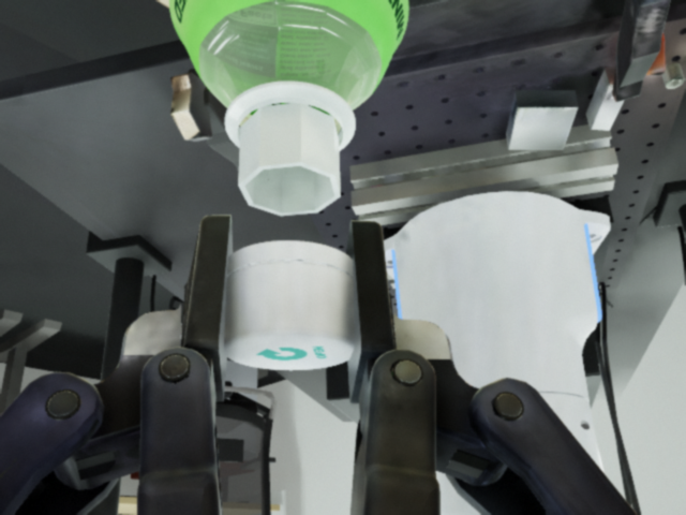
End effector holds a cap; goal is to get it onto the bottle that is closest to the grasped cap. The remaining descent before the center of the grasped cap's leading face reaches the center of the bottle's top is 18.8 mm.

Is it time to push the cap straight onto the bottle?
Not yet. Move the cap 2.4 mm to the near side. Then push it straight on.
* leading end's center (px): (290, 267)
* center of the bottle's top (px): (290, 191)
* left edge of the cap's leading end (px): (225, 266)
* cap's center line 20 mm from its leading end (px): (289, 351)
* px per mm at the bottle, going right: 4.2
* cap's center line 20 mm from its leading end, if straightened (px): (290, 351)
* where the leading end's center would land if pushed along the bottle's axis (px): (290, 196)
